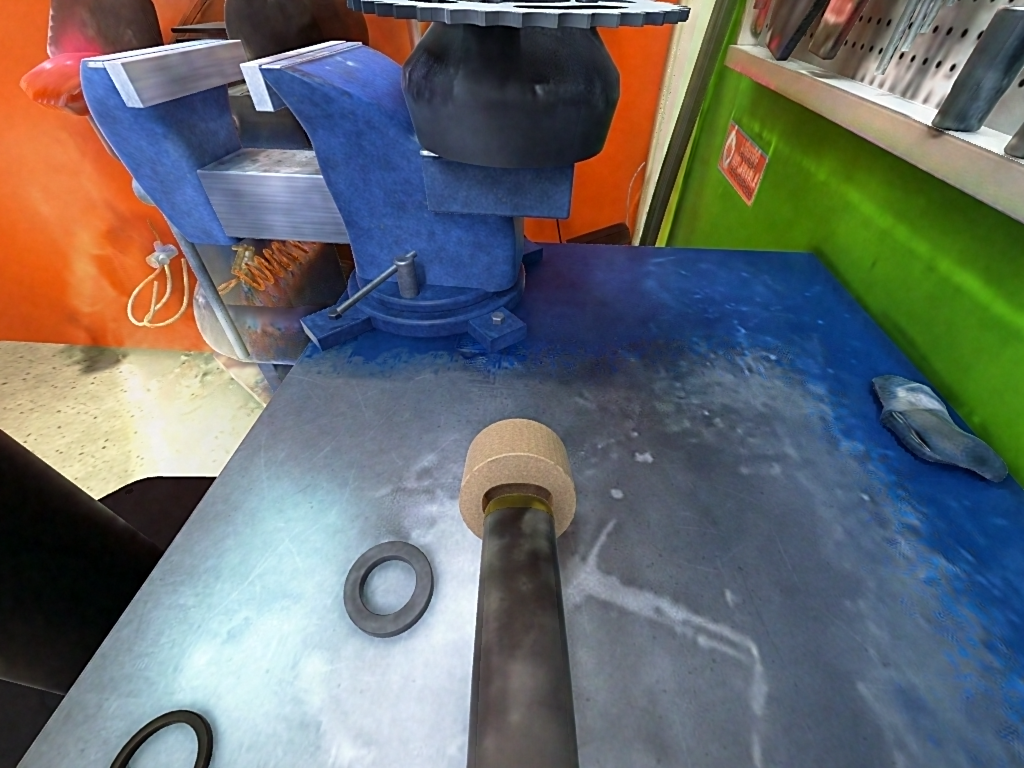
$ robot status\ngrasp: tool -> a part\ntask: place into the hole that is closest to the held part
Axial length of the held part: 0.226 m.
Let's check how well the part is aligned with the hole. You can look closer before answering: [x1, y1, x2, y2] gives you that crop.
[330, 330, 760, 760]
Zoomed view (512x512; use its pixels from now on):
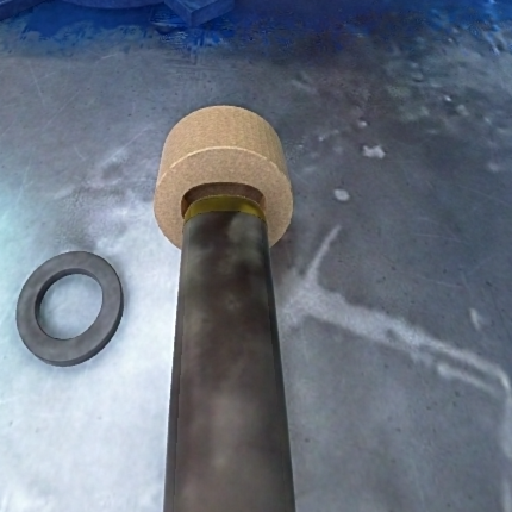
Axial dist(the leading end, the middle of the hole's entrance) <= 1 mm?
Yes
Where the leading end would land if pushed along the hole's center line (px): (224, 213)
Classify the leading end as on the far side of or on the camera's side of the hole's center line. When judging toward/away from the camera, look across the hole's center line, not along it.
Far side
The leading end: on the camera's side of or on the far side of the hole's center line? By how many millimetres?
2.6 mm to the far side
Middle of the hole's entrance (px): (223, 208)
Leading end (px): (224, 214)
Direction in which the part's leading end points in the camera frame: [0.00, -0.38, 0.93]
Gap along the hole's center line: 0.4 mm
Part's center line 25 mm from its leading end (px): (225, 264)
